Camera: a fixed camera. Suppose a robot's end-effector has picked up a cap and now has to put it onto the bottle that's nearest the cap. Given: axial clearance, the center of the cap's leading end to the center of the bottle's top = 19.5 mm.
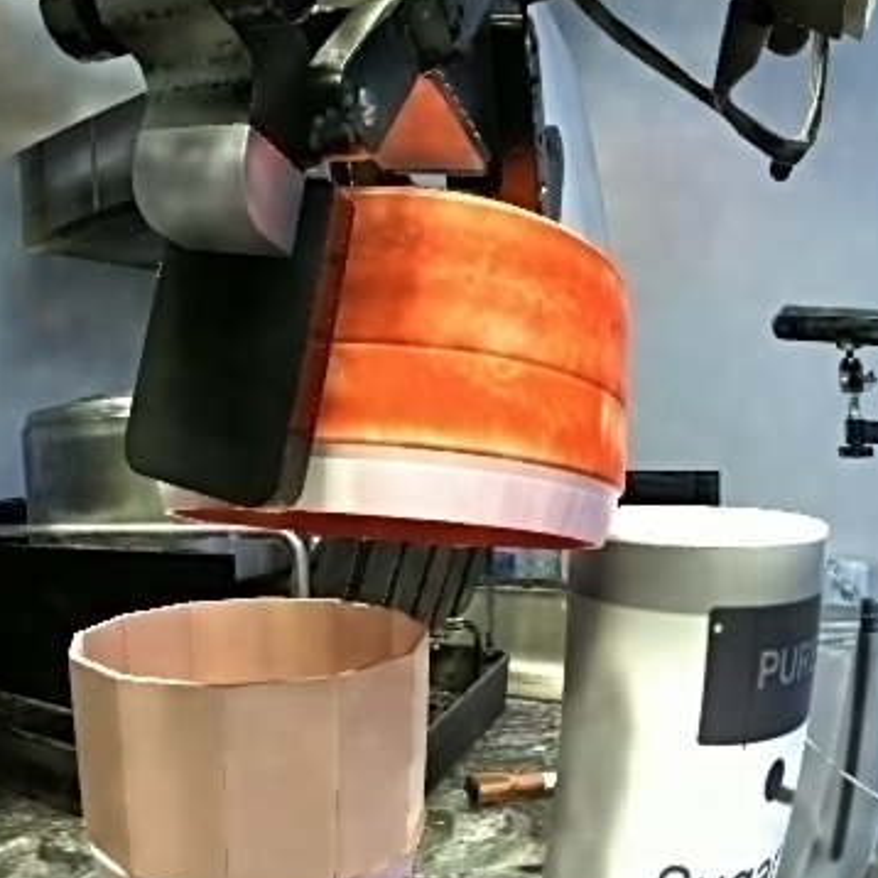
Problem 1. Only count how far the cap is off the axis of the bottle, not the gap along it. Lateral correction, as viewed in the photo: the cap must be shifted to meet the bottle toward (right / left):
Left
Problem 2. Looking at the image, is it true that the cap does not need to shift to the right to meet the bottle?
Yes
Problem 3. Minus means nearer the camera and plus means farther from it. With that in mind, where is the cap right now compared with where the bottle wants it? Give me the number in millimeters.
-19.3 mm
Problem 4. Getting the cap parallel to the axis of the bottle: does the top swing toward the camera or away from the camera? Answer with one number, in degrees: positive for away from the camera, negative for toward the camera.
-8.7
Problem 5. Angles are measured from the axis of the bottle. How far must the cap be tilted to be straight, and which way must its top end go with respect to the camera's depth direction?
8.7 degrees, top end toward the camera
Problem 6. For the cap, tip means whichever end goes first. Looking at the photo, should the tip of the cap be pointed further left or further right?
It should be pointed further right.
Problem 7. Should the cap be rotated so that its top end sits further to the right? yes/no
no
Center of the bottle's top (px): (248, 632)
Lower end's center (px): (383, 530)
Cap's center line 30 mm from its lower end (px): (392, 336)
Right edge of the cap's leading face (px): (591, 549)
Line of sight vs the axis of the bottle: 76.5 degrees
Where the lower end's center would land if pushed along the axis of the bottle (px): (384, 657)
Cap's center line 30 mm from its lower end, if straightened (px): (371, 329)
